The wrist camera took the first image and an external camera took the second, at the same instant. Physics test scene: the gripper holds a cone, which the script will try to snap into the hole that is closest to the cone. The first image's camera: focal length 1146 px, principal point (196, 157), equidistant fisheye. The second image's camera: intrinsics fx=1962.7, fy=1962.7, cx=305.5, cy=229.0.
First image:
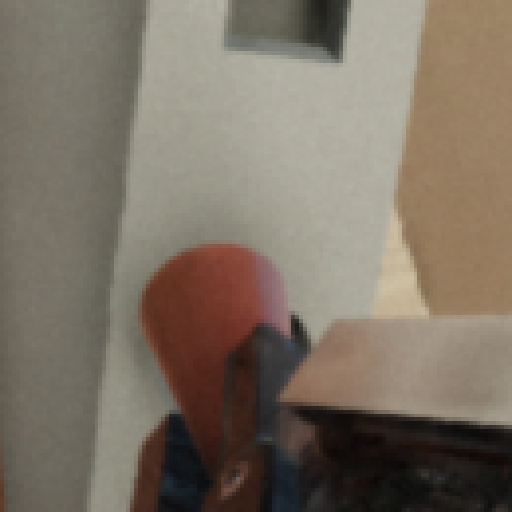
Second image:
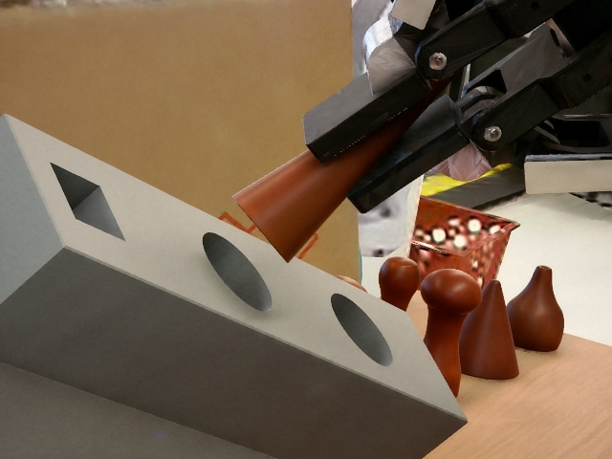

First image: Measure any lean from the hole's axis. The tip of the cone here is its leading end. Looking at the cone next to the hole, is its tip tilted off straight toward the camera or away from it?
Its tip is tilted off toward the camera.
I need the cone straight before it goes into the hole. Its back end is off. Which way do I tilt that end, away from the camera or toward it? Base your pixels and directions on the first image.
Toward the camera.
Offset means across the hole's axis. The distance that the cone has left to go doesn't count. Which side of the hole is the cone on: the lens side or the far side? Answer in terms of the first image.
the lens side
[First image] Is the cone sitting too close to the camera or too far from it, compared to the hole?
Too close
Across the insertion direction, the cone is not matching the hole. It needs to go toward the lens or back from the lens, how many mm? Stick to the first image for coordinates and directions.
Back from the lens, 18.8 mm.
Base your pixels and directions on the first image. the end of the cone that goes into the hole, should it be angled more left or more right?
right
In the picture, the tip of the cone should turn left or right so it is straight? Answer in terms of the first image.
right
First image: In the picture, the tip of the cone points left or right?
left
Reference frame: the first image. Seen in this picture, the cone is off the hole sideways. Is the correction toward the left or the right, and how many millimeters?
Toward the right, 2.8 mm
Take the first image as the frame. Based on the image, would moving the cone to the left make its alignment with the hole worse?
Yes
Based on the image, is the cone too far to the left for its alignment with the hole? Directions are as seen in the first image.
Yes
